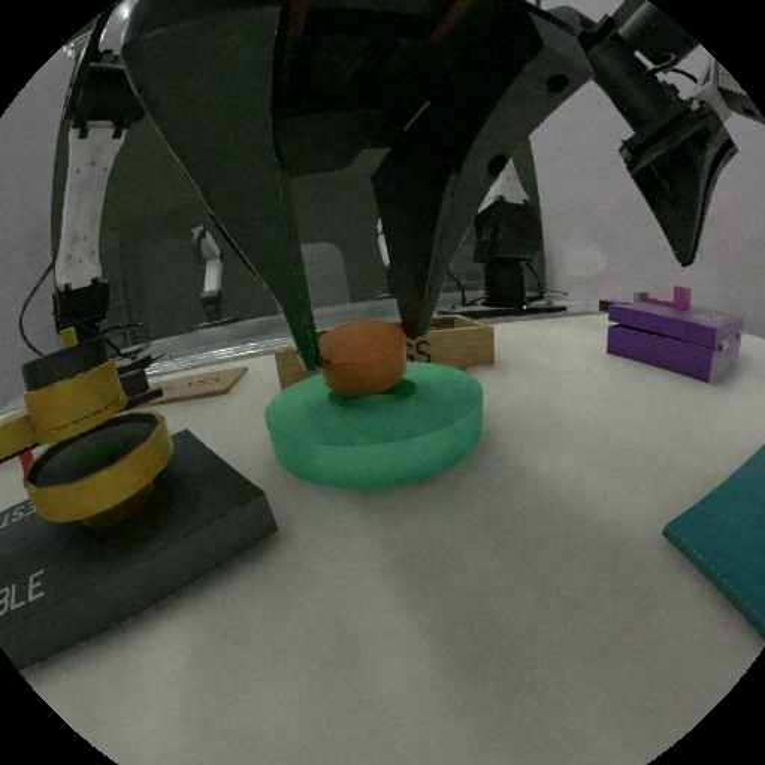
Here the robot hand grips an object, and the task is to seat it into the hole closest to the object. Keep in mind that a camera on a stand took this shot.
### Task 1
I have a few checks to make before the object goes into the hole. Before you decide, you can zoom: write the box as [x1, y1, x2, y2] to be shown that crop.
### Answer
[280, 300, 440, 460]
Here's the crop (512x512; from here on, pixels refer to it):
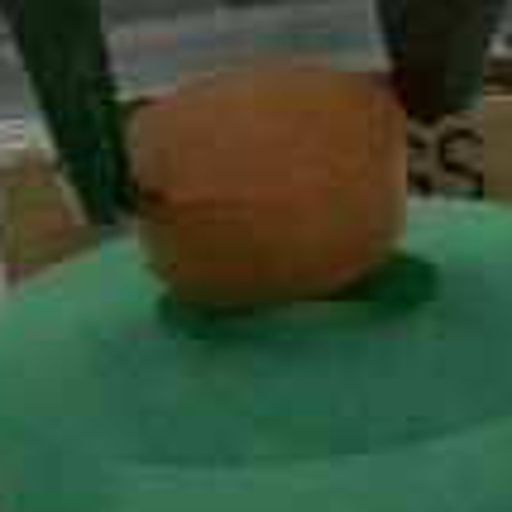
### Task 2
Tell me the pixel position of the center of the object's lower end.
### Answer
(272, 222)
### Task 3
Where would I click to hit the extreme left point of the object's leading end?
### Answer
(139, 242)
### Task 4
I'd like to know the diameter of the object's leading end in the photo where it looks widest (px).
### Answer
271 px
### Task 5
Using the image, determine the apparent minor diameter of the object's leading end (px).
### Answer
150 px
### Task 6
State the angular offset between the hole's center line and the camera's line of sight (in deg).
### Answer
71°
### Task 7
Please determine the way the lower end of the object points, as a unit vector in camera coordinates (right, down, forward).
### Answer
[0.11, 0.80, 0.59]
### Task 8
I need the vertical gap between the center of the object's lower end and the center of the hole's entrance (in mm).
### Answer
7.8 mm
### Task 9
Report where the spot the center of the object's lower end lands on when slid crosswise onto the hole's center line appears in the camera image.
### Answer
(290, 231)
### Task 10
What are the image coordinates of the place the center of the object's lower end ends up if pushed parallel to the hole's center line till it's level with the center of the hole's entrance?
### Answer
(279, 278)
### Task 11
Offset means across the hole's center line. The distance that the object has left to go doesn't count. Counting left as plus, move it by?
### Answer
-2.2 mm
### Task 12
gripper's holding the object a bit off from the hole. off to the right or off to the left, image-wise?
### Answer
to the left
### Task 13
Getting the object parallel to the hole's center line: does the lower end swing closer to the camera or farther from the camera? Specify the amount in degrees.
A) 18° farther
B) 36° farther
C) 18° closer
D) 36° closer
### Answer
C
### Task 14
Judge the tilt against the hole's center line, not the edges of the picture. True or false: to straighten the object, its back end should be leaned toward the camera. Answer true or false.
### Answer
false
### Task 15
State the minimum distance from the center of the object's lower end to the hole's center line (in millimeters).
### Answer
5.7 mm
